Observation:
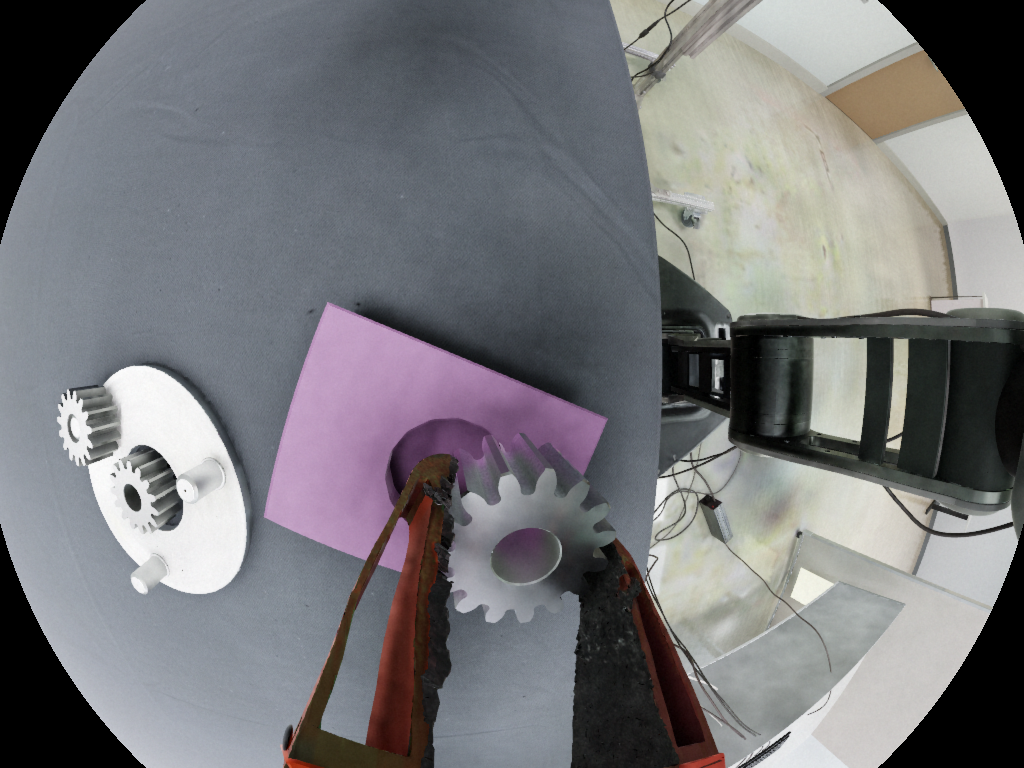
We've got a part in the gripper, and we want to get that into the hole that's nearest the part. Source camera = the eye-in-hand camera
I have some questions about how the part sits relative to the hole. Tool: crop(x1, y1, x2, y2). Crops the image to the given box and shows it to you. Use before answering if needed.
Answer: crop(310, 310, 660, 660)
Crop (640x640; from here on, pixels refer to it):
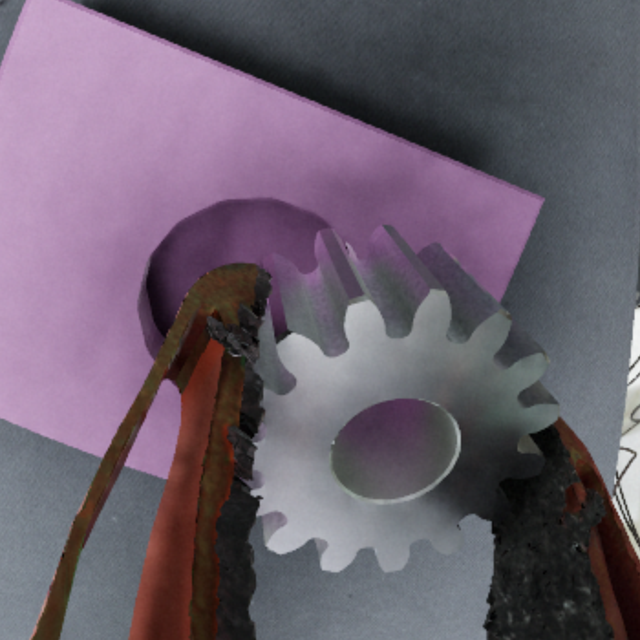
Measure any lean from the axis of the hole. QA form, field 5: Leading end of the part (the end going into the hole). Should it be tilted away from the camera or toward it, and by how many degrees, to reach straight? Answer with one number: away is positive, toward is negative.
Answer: 4.6°
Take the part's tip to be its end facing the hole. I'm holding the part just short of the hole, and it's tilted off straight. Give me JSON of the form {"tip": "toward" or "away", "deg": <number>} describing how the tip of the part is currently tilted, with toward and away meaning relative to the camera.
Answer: {"tip": "toward", "deg": 4.6}
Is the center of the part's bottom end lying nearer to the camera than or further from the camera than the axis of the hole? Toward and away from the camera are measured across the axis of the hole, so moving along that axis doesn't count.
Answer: Nearer
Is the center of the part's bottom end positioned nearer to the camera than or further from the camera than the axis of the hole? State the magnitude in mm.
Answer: 1.7 mm nearer
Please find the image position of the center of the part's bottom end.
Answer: (356, 357)
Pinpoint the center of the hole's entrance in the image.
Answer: (254, 312)
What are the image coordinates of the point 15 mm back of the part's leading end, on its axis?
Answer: (378, 410)
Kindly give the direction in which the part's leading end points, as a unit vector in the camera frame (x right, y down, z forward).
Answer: [-0.20, -0.16, 0.97]
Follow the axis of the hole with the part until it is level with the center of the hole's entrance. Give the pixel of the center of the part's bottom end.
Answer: (323, 285)
